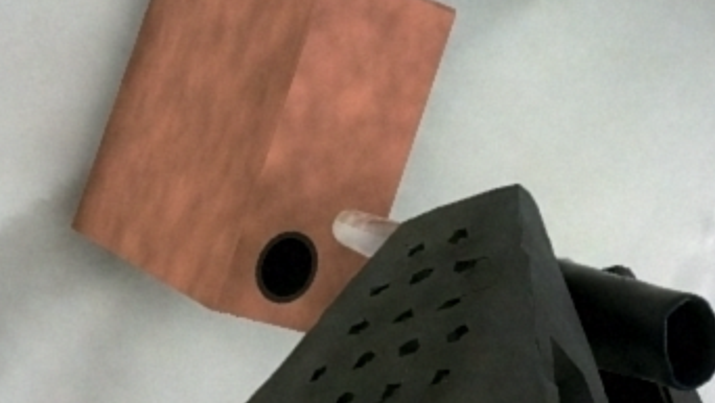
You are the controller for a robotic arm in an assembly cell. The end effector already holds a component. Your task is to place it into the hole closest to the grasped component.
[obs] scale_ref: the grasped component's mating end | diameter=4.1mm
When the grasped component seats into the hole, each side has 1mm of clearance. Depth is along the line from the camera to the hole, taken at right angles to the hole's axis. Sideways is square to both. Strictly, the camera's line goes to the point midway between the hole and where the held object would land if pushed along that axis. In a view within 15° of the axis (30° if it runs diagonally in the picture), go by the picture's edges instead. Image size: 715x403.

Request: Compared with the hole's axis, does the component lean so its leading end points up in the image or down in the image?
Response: Down
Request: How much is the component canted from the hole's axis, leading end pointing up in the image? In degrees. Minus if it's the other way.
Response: -4.5
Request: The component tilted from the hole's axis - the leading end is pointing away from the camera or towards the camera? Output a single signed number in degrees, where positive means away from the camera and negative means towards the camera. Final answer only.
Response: -1.3
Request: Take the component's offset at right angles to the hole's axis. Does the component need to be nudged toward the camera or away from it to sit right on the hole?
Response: Away from it
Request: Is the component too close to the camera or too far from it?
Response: Too close
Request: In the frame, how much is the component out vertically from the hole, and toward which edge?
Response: 6.1 mm, toward the top edge
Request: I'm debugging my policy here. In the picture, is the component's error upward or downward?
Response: Upward
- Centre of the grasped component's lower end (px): (343, 225)
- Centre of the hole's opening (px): (287, 267)
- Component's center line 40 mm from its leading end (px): (654, 315)
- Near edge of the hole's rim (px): (264, 257)
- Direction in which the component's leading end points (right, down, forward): [-0.58, -0.06, 0.81]
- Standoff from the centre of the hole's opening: 9.8 mm
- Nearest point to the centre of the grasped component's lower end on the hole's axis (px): (339, 293)
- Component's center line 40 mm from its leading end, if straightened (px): (632, 350)
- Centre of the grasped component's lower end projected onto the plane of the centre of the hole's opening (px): (290, 203)
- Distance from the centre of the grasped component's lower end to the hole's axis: 6.8 mm
